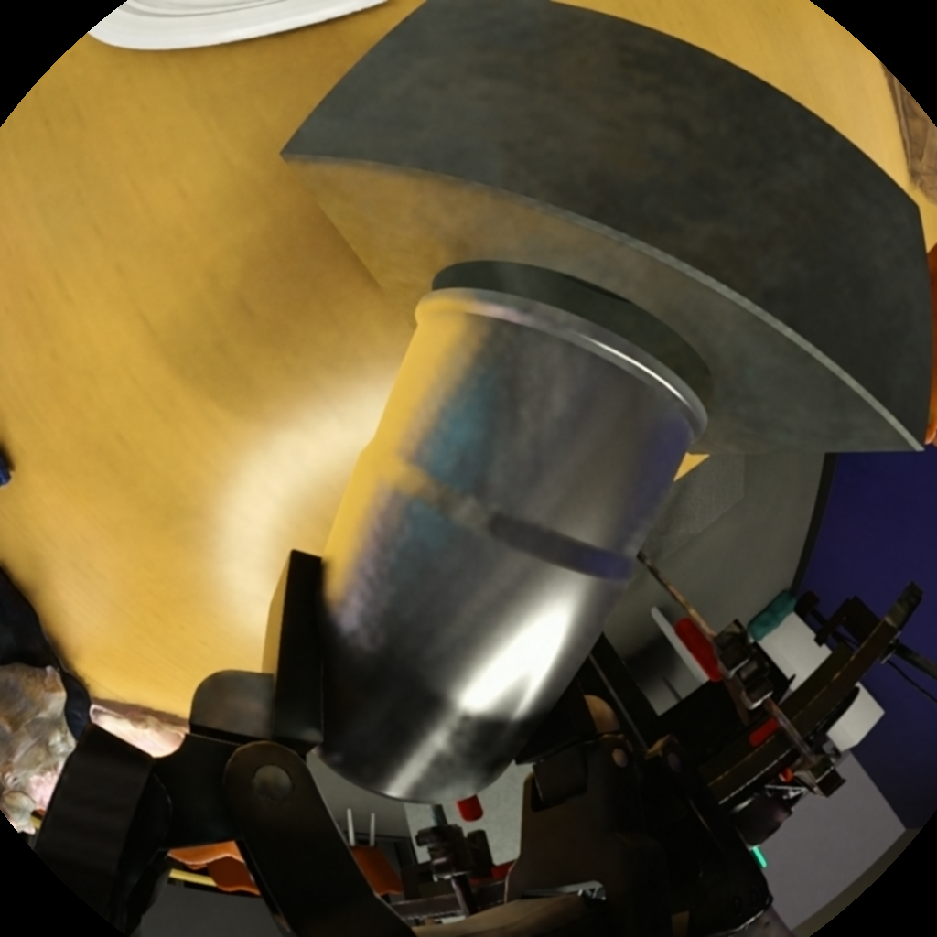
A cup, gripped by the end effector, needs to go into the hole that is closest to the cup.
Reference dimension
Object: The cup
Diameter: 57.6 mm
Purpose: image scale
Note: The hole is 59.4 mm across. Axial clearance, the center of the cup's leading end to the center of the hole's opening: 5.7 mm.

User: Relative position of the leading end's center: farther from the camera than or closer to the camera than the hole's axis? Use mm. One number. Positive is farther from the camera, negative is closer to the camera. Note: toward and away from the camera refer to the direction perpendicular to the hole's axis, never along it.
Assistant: -2.8

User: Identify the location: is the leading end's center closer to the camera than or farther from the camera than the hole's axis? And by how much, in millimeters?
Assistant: closer, 2.8 mm

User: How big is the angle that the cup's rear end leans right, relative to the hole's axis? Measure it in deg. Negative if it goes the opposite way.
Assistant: -1

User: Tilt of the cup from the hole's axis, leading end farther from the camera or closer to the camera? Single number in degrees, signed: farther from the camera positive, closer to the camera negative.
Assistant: 0
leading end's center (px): [560, 370]
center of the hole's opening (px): [569, 349]
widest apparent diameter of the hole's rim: 304 px
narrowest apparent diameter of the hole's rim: 103 px
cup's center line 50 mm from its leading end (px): [453, 605]
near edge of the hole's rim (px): [595, 284]
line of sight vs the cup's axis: 76°
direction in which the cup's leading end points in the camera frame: [0.41, -0.91, -0.07]
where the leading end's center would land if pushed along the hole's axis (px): [570, 344]
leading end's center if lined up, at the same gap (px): [559, 374]
